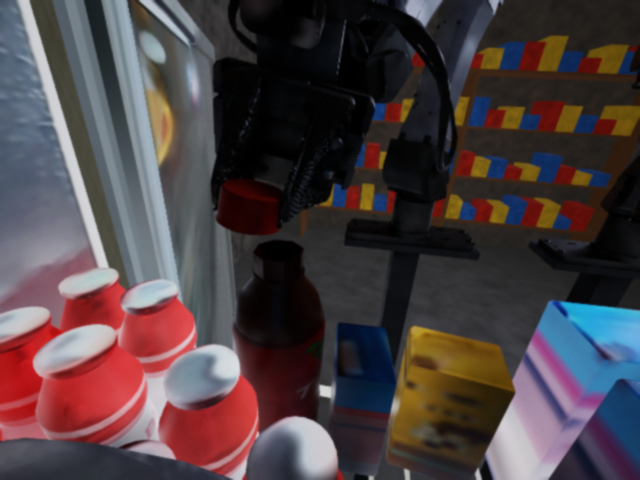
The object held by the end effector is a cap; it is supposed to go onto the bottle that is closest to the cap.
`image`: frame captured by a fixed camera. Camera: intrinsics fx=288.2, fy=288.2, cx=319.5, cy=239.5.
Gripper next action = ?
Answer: Tilt the cap's top 10 degrees left and 2 degrees farther from the camera, pivoting on its lower end. Shift the cap 13.5 mm right and 6.1 mm closer to the camera. Then guide it straight on.
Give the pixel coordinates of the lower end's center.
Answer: (249, 220)
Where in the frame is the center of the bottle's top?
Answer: (279, 250)
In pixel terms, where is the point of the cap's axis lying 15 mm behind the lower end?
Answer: (254, 190)
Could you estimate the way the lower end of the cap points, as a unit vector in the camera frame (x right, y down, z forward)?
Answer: [-0.24, 0.88, 0.41]
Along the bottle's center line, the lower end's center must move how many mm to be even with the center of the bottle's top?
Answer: 13.5 mm
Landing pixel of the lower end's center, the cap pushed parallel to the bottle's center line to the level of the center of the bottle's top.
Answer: (250, 245)
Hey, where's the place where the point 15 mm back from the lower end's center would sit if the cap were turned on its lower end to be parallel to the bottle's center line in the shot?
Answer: (247, 189)
